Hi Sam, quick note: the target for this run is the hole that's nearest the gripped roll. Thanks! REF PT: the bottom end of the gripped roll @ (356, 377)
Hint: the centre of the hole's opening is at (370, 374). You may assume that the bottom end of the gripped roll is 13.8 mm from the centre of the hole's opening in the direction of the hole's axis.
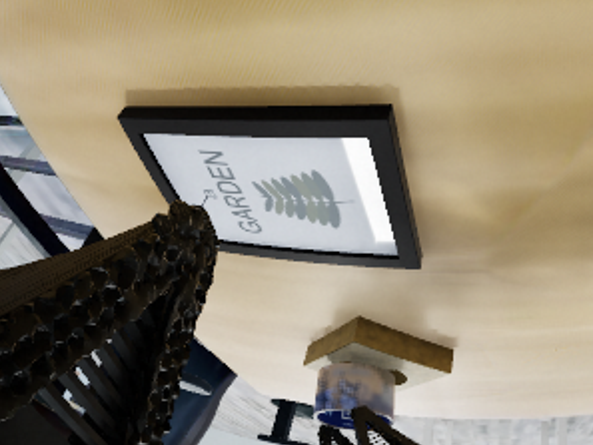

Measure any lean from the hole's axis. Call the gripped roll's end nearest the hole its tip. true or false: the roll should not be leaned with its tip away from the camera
true
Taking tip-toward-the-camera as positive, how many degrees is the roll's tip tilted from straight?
-5 degrees
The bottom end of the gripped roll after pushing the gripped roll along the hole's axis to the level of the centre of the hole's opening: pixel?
(358, 366)
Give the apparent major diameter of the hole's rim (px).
74 px
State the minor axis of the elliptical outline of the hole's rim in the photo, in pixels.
22 px
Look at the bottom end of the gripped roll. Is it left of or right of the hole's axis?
left
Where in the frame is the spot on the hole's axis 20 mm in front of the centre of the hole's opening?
(367, 390)
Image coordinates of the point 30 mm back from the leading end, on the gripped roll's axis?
(354, 401)
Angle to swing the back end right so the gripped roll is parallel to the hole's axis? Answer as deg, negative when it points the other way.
-7
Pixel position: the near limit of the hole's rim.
(373, 363)
